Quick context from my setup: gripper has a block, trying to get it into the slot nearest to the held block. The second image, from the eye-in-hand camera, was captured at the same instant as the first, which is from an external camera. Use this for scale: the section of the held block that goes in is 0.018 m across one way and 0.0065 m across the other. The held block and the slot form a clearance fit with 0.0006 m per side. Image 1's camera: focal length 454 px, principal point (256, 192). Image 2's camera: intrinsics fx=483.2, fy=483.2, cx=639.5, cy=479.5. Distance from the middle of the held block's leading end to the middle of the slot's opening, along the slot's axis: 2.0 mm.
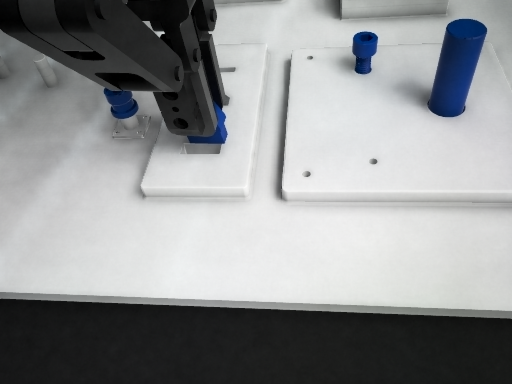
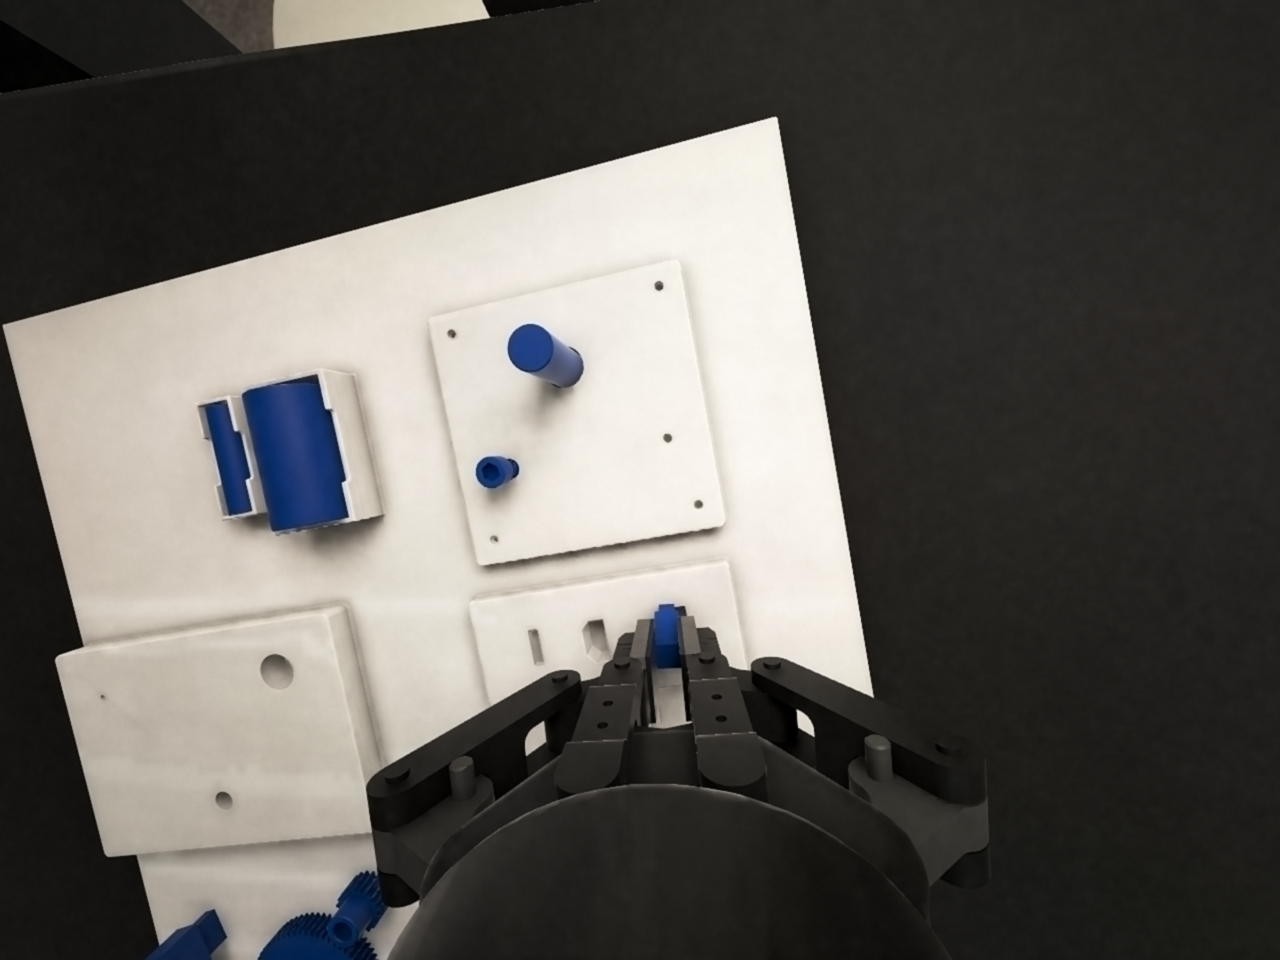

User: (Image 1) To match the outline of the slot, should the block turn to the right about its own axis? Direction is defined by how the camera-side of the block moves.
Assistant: Yes
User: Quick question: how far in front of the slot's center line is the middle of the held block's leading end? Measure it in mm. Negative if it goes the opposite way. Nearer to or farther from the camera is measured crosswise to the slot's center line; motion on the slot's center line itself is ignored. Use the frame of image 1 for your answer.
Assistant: -3.2
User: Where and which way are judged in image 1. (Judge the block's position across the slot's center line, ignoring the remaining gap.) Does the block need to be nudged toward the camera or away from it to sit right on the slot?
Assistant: Toward it
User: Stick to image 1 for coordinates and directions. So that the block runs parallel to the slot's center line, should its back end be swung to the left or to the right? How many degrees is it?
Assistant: Right, 6°
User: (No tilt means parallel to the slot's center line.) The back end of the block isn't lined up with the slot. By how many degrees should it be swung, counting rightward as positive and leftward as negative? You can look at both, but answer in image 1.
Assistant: +6°
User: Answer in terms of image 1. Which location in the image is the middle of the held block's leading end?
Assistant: (208, 138)
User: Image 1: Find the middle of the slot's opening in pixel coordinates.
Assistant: (200, 148)
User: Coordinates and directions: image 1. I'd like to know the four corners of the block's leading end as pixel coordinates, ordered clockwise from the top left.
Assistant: (193, 133), (227, 133), (224, 143), (189, 143)
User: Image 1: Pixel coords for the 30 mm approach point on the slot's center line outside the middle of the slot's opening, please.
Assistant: (187, 98)
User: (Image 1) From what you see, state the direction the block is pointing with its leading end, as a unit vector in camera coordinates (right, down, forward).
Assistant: [0.20, 0.61, 0.77]
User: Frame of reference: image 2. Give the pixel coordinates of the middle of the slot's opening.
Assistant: (680, 629)
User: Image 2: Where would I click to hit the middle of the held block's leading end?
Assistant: (667, 624)
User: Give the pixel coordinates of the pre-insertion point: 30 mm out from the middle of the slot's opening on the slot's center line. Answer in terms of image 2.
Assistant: (677, 660)
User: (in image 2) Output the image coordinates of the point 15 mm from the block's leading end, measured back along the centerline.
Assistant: (668, 641)
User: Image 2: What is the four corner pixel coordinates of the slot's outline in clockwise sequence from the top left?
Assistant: (667, 608), (685, 605), (693, 650), (675, 652)
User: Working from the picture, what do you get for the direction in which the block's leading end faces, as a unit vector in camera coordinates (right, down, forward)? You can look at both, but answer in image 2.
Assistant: [0.05, -0.16, 0.99]
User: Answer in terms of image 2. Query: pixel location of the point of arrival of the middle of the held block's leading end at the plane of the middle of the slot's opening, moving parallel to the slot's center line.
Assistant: (668, 622)
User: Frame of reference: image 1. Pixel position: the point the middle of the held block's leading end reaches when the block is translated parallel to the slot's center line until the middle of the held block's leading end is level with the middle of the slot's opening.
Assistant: (209, 141)
